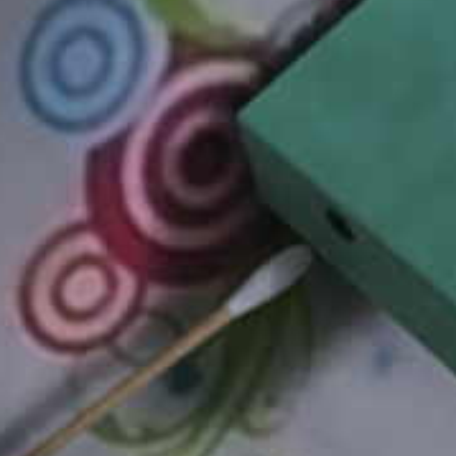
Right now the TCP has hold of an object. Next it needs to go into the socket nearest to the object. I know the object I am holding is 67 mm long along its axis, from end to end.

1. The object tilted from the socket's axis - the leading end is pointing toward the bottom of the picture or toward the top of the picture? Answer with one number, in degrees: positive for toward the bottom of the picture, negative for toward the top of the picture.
3
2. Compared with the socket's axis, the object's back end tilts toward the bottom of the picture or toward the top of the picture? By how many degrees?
3° up
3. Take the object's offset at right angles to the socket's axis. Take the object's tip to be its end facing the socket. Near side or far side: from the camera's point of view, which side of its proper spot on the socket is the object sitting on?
Far side
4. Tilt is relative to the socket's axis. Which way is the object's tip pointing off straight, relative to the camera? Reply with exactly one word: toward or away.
toward
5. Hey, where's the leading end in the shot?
(310, 249)
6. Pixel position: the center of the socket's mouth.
(339, 225)
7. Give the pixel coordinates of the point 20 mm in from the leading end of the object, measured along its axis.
(178, 349)
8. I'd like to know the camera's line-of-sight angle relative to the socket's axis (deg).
74
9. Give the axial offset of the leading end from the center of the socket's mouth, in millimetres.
3
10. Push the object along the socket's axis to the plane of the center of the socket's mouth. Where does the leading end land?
(329, 233)
